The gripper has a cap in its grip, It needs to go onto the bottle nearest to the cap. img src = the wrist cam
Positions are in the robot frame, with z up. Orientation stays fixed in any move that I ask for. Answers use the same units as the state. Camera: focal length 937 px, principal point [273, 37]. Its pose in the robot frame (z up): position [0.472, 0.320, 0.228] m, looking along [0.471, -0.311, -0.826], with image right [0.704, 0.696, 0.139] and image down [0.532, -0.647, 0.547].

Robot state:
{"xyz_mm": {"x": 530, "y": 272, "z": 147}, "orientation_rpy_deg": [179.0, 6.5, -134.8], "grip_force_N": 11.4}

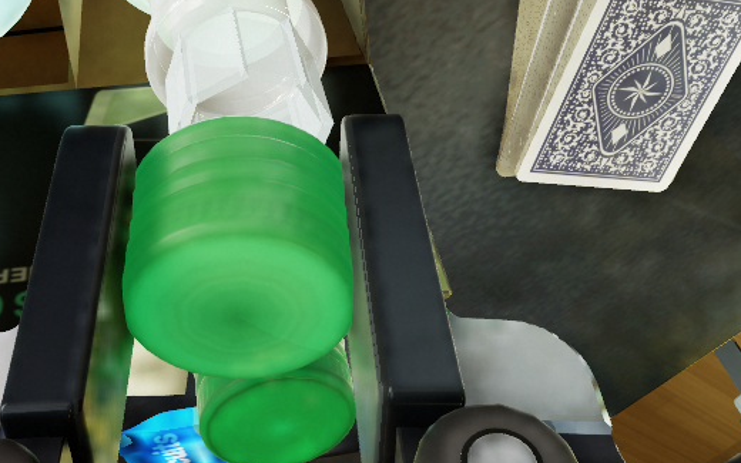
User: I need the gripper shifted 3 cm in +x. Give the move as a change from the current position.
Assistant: {"x": 30, "y": 0, "z": 0}
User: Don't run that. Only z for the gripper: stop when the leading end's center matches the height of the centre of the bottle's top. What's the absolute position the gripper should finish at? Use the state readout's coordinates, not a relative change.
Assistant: {"x": 530, "y": 272, "z": 140}
